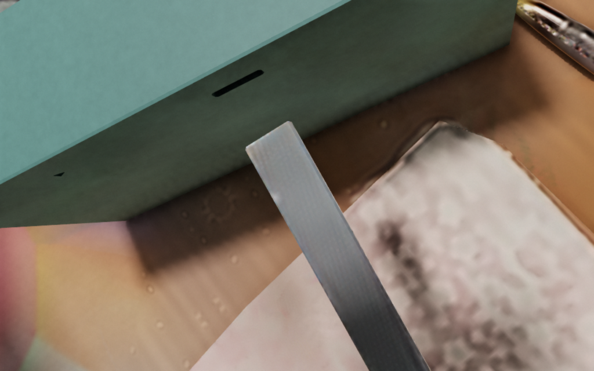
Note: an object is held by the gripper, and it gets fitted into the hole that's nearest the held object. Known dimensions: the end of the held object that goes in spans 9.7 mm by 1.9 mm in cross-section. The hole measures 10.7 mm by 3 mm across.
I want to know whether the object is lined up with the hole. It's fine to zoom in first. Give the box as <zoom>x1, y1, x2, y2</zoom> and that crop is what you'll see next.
<zoom>60, 21, 410, 371</zoom>
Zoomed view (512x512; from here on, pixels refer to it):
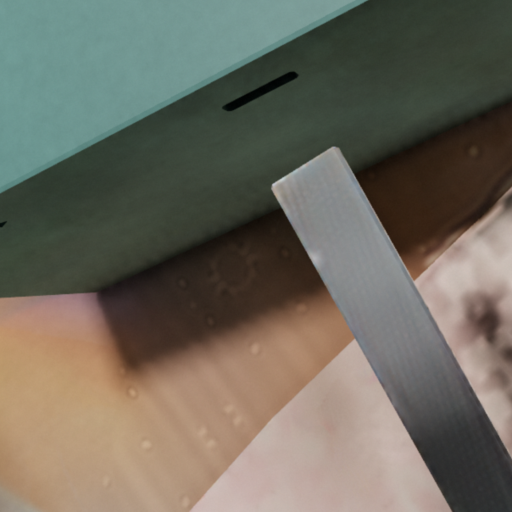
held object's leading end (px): (303, 165)
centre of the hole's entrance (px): (260, 91)
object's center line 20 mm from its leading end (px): (384, 310)
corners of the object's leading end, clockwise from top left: (267, 185), (334, 144), (338, 144), (272, 184)
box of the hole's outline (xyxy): [222, 71, 298, 111]
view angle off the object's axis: 84°
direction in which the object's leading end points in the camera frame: [-0.49, -0.87, 0.00]
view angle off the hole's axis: 70°
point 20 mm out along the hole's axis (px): (315, 238)
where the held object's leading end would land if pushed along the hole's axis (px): (269, 77)

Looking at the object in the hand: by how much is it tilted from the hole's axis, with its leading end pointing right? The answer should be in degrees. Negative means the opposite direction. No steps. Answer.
-8

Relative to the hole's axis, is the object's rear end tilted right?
yes

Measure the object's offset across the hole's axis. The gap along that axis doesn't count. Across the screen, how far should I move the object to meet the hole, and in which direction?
1.7 mm to the left

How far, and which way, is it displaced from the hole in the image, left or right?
1.7 mm right

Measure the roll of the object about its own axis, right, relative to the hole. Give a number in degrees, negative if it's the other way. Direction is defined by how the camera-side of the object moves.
1

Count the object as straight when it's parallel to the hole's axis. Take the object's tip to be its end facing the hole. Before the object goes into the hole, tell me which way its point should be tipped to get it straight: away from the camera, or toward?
Away

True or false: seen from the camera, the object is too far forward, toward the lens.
True
